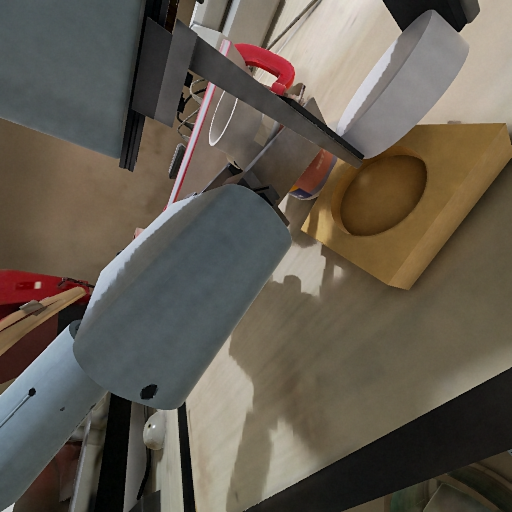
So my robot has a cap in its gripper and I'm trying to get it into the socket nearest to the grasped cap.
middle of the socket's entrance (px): x=370, y=192
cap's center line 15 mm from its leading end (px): x=380, y=89
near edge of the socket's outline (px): x=396, y=225
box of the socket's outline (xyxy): [330, 145, 427, 236]
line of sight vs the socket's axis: 37°
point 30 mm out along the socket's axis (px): x=341, y=171
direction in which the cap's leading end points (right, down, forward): [0.86, 0.47, 0.18]
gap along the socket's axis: 15.7 mm
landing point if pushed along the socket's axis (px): x=414, y=125
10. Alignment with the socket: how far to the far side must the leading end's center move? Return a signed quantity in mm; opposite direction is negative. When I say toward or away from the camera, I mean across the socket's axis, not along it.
-15.1
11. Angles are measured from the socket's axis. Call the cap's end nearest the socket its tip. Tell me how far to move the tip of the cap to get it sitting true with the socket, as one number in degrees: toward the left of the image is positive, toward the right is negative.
6°
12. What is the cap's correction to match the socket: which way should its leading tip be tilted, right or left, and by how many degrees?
Left, 6 degrees
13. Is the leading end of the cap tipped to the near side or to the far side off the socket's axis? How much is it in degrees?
near side, 27°
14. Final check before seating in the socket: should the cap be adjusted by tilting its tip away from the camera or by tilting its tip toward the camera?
It should be adjusted by tilting its tip 27° away from the camera.
